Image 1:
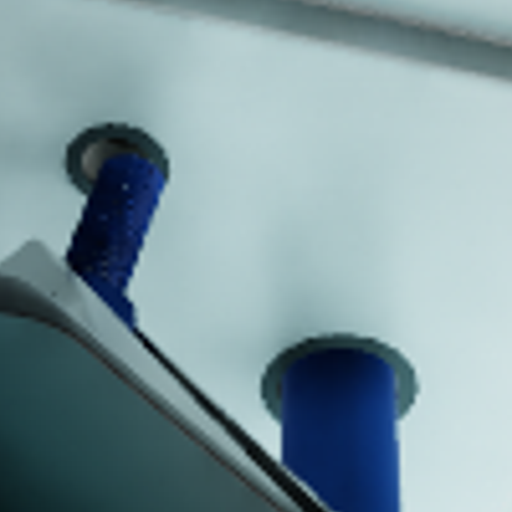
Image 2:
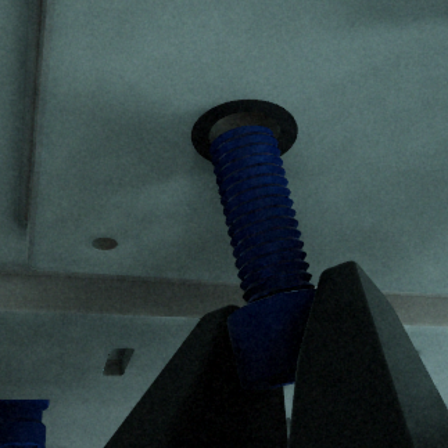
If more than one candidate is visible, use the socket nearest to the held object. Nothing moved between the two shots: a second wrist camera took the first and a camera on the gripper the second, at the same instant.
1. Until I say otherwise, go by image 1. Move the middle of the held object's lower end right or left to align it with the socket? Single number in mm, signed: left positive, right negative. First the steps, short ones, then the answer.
Leading end at (132, 176), socket at (116, 166)
Gap along the axis ≈ 2.8 mm
Pushed straight in, it lands at (134, 162)
Its miss has a component of 16.9 px right
Scale that way ≈ 8.09 px/mm
Offset = 16.9 / 8.09 = 2.1 mm
So: 2.1
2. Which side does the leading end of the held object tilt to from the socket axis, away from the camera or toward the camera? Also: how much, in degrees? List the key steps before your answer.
If it were straight, the held object would be seen about 39° from end-on
It's seen about 49° from end-on
Its tail end leans 49 - 39 = 10° away from the camera, so its leading end points toward the camera
So: toward, 10°
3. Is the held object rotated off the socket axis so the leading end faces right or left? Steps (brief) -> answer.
Leading end at (132, 176)
10 mm back along its center line: (109, 237)
If it were straight, that would be at (123, 229)
The difference has a component of 13.2 px left
At about 8.59 px/mm, that's 13.2 / 8.59 = 1.5 mm
Its tail end leans asin(1.5 / 10) = 9° that way, so its leading end points right
So: right
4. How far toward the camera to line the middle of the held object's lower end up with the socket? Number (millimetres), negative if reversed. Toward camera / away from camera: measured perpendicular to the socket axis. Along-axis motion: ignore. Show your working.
Image 1: leading end at (132, 176), socket at (116, 166)
Image 2: leading end at (242, 142), socket at (244, 135)
Let g be the gap along the axis, d the offset away from image 1's camera, and s the offset to the right in image 1
s ≈ 2.1 mm
In image 1 it looks 0.9 mm out along the axis: 0.62 g + 0.78 d - 0.01 s = 0.9
In image 2 it looks -0.4 mm across the axis (right is positive): 0.95 d + 0.32 s = -0.4
Solving: g = 2.9 mm, d = -1.1 mm
So: -1.1
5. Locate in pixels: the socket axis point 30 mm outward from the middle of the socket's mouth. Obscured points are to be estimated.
(86, 337)
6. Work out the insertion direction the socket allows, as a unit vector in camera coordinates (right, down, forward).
[0.09, -0.54, 0.83]
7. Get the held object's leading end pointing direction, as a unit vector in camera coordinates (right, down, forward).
[0.26, -0.65, 0.72]
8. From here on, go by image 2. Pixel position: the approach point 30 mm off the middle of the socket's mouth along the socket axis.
(270, 365)
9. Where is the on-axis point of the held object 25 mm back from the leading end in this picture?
(292, 346)
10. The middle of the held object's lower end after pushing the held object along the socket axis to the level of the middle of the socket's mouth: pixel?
(240, 124)
